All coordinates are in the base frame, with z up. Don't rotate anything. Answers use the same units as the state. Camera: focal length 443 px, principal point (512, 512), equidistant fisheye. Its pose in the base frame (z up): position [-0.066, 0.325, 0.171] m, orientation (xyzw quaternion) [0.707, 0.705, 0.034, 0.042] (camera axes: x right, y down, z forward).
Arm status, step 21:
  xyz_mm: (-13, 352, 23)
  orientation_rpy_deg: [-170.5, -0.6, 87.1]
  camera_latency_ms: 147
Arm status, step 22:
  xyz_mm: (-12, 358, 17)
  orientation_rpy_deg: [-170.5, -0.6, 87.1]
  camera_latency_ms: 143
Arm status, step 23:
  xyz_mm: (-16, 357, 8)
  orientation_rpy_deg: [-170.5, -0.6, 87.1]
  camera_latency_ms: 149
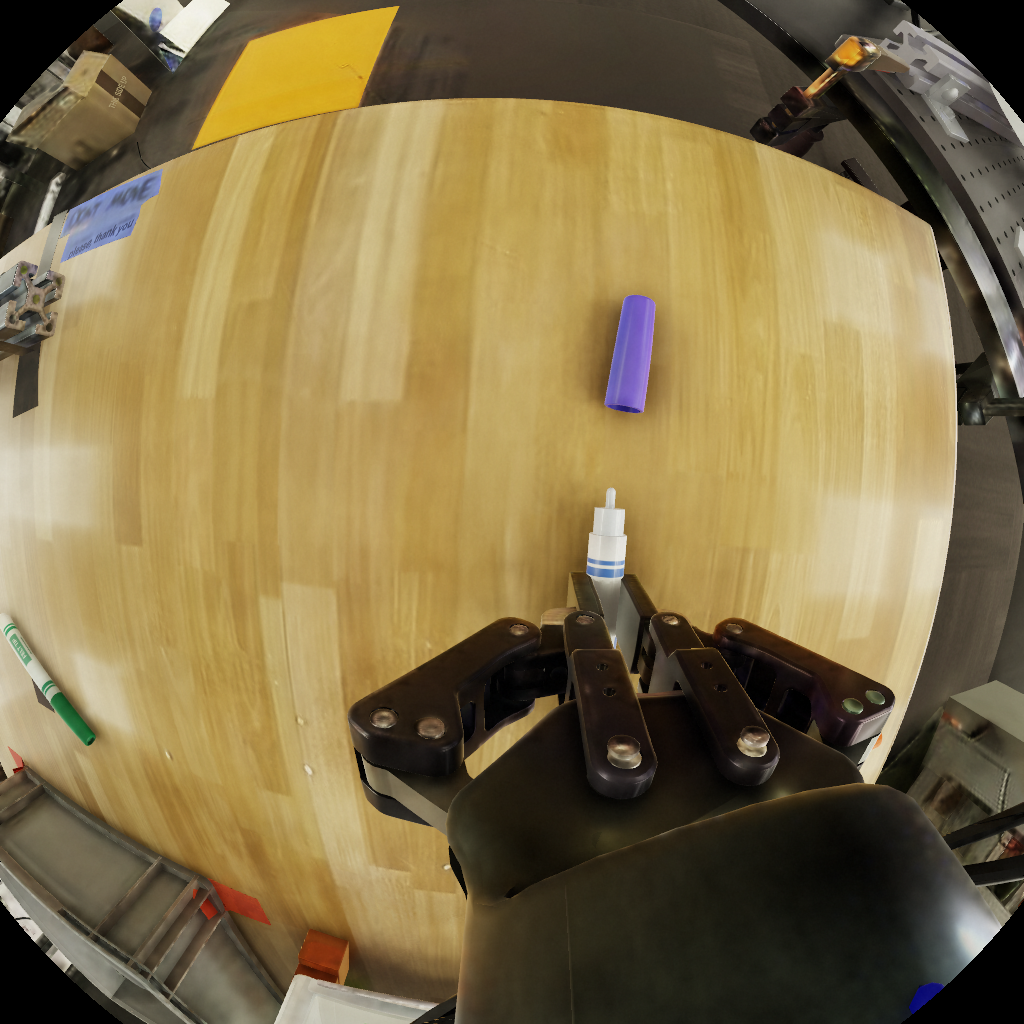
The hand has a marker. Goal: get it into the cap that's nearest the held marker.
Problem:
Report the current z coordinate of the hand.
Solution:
8
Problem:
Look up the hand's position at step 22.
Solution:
(-12, 358, 17)
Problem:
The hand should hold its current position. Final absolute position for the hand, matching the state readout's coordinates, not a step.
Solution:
(-16, 357, 8)
